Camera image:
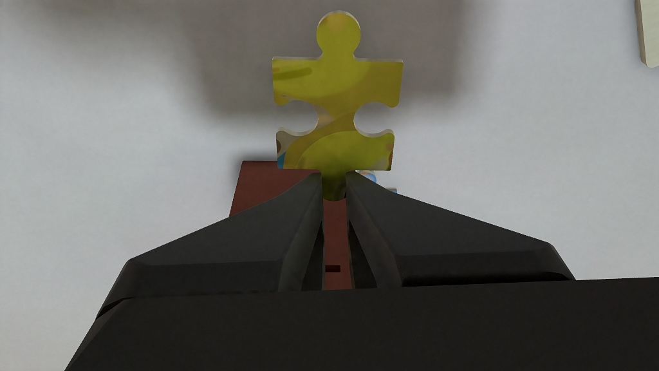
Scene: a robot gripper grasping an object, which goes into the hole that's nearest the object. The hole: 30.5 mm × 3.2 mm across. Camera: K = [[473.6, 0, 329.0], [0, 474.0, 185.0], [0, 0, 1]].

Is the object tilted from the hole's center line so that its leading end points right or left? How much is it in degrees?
0°

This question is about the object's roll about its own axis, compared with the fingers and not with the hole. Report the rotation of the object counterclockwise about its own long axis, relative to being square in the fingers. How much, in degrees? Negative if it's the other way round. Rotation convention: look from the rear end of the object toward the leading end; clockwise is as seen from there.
-1

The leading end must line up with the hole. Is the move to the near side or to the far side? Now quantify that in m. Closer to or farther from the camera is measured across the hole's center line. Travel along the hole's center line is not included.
0.0083 m to the far side

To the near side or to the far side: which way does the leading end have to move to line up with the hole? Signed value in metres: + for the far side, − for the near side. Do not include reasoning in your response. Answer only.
0.0083

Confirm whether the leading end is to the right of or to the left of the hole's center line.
Right
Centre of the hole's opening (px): (294, 268)
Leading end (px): (333, 199)
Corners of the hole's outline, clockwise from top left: (249, 264), (340, 265), (340, 272), (247, 271)
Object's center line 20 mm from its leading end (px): (335, 135)
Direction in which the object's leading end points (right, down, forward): [-0.02, 0.81, 0.59]
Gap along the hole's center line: 0.0361 m
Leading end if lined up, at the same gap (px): (290, 181)
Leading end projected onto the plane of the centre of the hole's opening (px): (331, 287)
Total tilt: 1°
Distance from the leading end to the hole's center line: 0.0145 m
